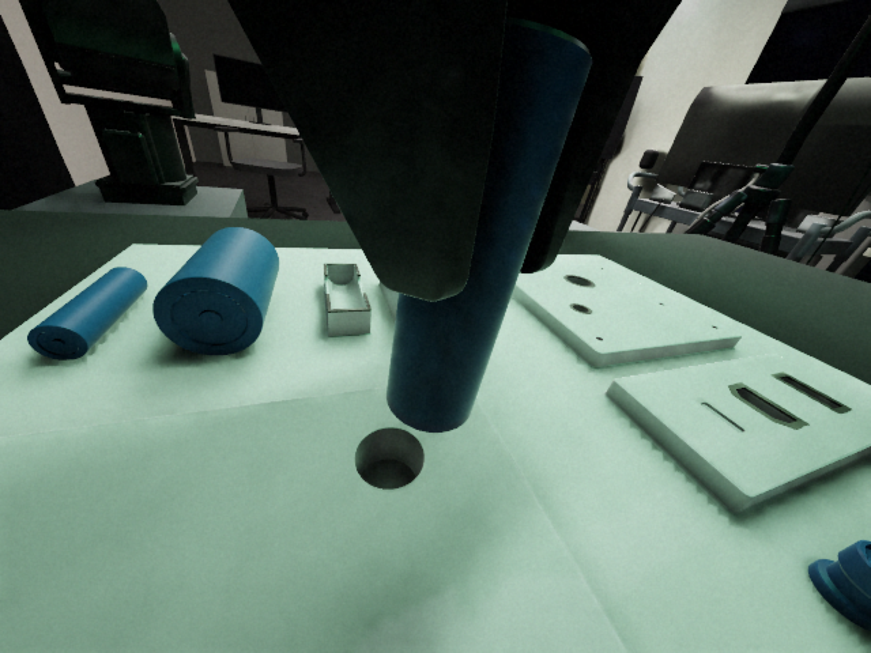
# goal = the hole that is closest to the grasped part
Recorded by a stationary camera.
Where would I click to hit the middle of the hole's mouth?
(390, 455)
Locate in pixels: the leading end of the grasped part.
(429, 398)
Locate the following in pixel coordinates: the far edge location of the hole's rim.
(395, 427)
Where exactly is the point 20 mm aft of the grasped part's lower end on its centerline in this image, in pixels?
(451, 303)
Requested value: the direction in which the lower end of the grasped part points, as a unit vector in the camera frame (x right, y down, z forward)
[-0.17, 0.83, 0.53]
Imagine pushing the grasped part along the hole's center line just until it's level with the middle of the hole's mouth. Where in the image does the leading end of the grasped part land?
(414, 484)
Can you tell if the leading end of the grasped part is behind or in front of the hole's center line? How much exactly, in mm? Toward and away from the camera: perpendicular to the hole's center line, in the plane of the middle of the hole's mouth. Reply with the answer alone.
In front, 7 mm
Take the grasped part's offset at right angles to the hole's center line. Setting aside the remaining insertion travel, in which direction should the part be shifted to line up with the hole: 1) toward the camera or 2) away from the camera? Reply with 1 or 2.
2
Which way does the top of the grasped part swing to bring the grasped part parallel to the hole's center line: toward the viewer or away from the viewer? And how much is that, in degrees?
Away, 1°
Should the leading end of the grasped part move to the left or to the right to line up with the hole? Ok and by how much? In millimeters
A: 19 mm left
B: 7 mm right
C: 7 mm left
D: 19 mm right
C
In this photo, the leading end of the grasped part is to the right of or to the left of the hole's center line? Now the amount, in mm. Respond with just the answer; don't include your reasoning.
Right, 7 mm
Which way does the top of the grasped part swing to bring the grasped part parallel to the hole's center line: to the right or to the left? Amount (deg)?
Left, 2°
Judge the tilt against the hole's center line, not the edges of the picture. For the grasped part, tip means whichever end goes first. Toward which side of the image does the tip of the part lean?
Left
